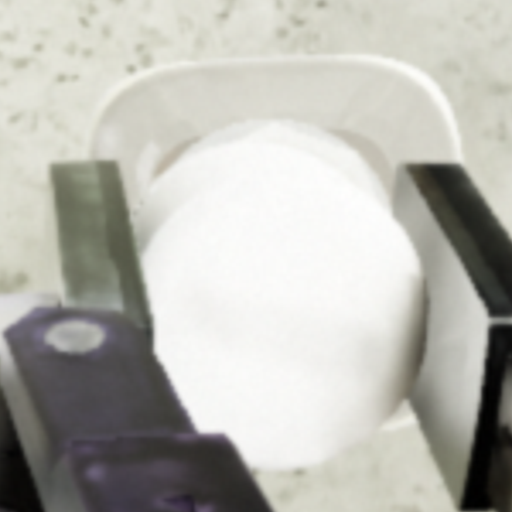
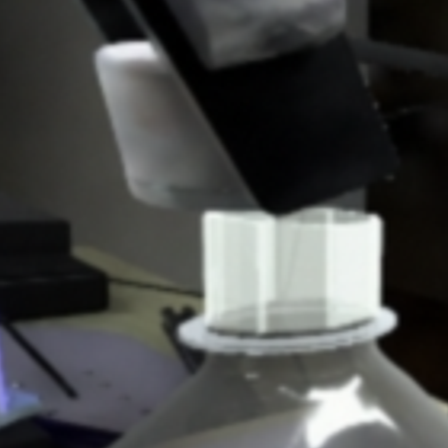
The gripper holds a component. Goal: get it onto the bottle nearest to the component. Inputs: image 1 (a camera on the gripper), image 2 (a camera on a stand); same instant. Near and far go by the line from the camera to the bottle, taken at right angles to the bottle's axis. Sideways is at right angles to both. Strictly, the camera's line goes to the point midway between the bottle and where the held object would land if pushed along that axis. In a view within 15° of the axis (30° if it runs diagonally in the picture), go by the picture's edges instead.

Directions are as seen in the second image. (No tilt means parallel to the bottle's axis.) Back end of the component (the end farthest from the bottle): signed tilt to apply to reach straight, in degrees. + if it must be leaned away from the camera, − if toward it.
11°
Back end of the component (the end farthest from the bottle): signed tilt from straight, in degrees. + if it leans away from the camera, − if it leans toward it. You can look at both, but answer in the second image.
-11°
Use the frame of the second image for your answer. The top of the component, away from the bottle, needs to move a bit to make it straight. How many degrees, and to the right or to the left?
7° to the right
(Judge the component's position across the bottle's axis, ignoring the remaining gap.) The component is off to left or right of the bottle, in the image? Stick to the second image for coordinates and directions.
Left
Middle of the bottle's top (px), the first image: (279, 237)
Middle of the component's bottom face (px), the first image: (250, 280)
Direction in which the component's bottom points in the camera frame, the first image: [0.01, -0.01, 1.00]
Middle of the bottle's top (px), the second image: (299, 215)
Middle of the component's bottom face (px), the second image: (258, 184)
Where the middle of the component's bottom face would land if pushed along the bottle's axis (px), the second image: (258, 212)
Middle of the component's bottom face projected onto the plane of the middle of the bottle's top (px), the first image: (250, 280)
